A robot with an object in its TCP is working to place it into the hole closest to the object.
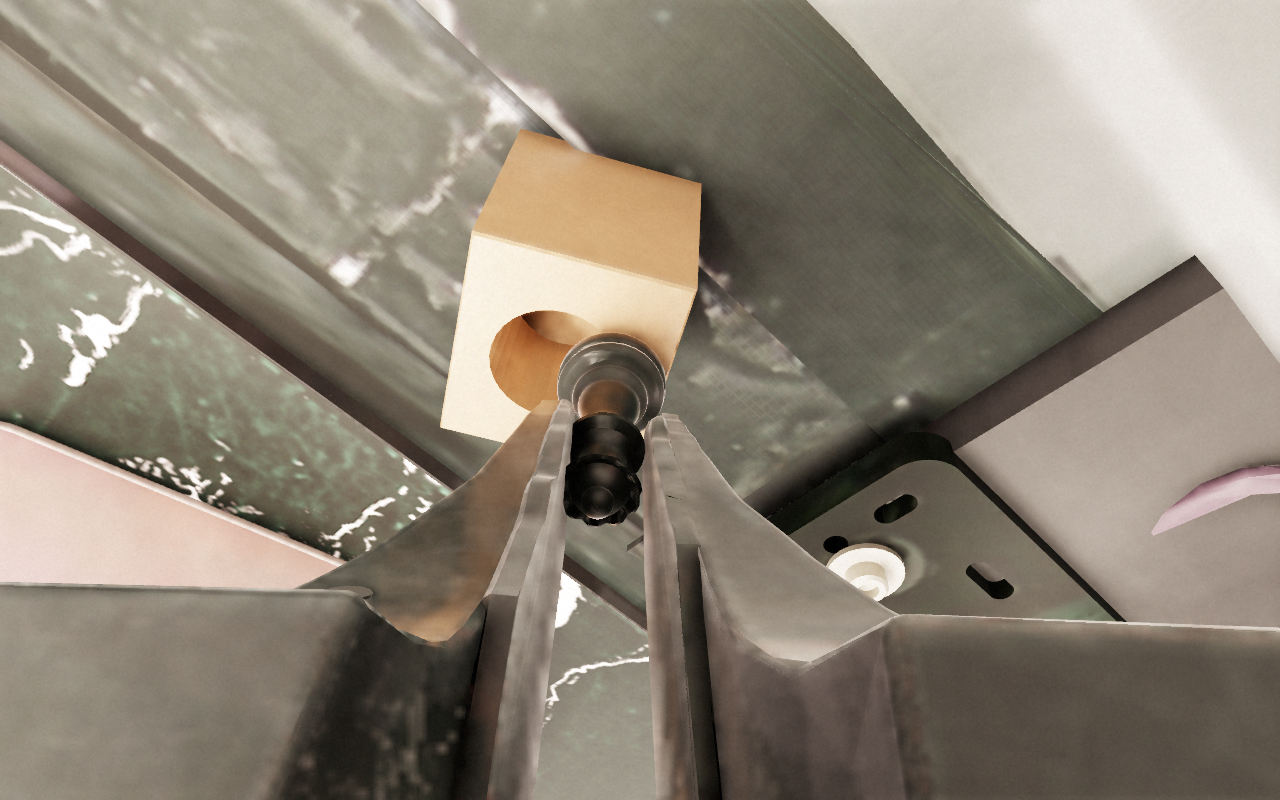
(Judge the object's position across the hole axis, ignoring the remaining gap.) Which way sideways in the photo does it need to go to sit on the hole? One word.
left

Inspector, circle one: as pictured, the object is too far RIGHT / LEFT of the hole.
Right

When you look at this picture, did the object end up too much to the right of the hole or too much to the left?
right

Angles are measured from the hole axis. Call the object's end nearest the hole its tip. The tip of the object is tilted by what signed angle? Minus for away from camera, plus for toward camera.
-10°

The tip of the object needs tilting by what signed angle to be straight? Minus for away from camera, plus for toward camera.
+10°

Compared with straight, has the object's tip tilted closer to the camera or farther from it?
Farther from the camera.
